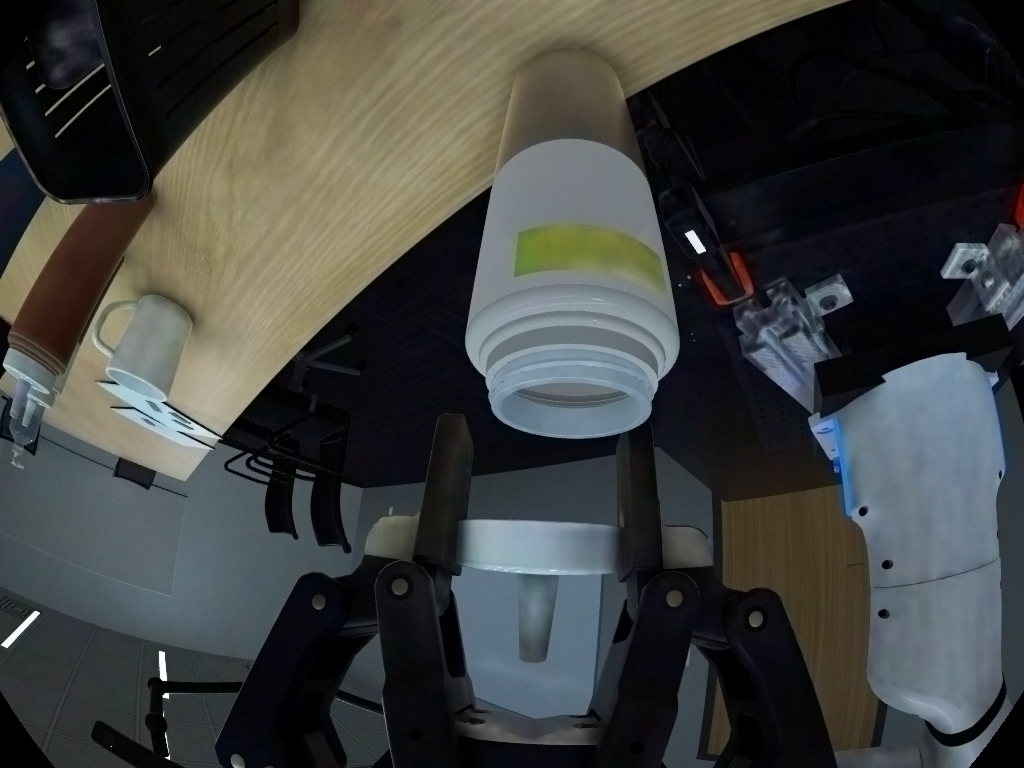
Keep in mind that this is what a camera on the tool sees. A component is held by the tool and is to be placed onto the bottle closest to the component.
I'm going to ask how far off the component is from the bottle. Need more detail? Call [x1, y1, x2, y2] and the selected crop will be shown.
[300, 260, 790, 750]
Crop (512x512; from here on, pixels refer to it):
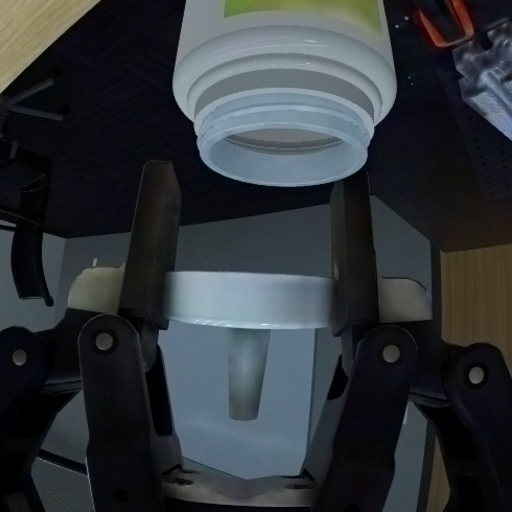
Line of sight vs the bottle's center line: 68°
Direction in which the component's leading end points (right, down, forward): [0.06, -0.92, 0.40]
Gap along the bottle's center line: 22 mm
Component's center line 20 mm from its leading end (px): (246, 363)
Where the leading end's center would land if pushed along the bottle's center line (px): (256, 190)
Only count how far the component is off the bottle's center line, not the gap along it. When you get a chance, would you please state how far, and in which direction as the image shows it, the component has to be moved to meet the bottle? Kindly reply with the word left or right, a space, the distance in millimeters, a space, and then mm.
right 6 mm
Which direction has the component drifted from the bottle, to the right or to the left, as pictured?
It has drifted to the left.
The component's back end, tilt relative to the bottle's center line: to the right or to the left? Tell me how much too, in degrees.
1° right
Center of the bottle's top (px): (283, 161)
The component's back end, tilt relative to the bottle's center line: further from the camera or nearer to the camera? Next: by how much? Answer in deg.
2° further
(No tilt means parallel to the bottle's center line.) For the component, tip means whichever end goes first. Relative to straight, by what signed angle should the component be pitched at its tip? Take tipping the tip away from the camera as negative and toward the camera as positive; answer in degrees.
-2°
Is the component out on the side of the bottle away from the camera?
Yes
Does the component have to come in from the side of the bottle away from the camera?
Yes
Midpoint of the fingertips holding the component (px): (256, 178)
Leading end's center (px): (251, 278)
